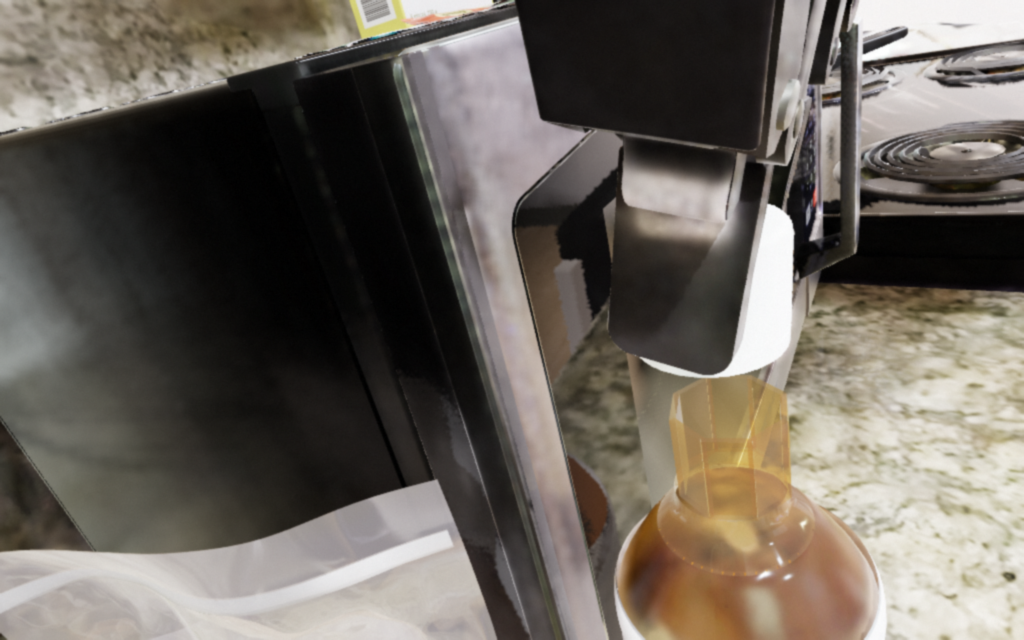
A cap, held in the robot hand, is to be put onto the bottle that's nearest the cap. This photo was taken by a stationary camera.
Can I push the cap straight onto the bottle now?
Not yet. Move the cap 2.4 mm right and 1.2 mm away from the camera. Then push it straight on.
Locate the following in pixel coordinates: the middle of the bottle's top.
(727, 406)
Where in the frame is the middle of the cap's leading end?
(708, 337)
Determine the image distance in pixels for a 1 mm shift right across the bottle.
4.8
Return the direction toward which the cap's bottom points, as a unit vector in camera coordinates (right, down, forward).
[0.21, 0.87, 0.44]
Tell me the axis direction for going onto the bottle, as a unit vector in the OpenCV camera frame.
[0.22, 0.87, 0.44]
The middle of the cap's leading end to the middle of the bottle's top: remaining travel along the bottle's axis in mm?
18.6 mm
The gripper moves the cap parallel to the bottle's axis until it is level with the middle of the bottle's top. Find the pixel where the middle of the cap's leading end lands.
(715, 410)
